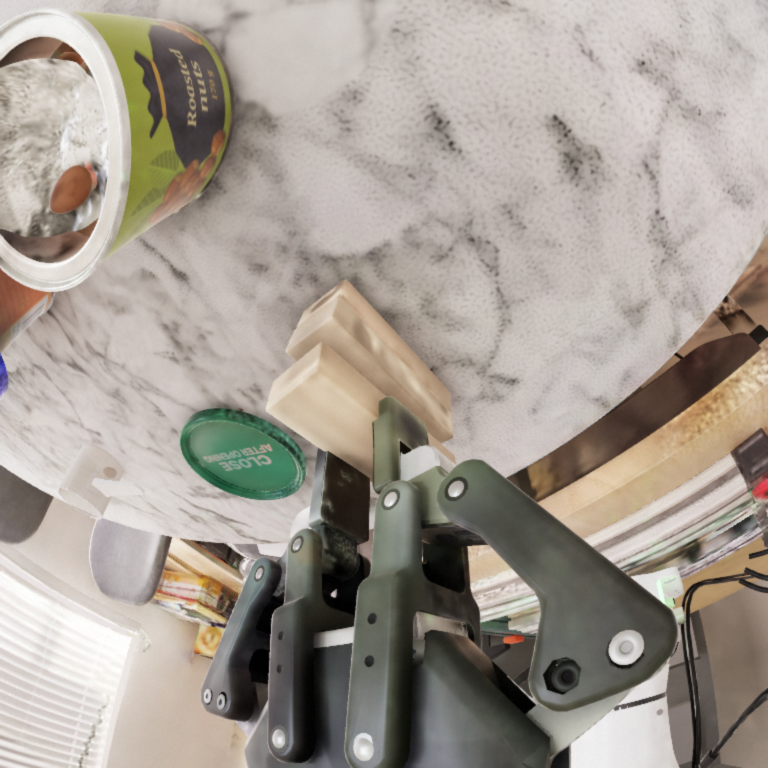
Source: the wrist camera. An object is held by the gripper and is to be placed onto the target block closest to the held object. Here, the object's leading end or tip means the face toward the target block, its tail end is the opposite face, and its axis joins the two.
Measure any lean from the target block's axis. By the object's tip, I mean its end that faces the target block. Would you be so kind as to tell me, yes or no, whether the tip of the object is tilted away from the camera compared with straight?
Yes
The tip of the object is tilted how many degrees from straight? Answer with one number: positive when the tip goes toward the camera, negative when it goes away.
-3°
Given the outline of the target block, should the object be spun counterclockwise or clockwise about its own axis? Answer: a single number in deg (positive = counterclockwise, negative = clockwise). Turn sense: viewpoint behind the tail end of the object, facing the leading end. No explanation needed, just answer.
-1
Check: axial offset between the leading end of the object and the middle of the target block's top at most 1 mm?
No
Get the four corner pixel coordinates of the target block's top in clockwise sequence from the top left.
(282,351), (332,314), (455,438), (407,459)
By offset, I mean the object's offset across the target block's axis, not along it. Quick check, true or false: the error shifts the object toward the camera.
False
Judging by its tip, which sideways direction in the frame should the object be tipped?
Right
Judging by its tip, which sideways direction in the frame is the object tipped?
Left
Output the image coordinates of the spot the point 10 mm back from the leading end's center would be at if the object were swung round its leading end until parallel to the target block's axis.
(369,443)
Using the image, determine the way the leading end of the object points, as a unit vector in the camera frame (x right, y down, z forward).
[-0.04, -0.64, 0.77]
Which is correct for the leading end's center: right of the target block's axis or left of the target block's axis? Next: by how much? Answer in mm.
Left, 0.1 mm
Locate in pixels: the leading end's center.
(372,422)
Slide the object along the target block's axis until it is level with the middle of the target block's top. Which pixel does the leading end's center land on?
(375,401)
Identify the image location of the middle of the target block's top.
(375,398)
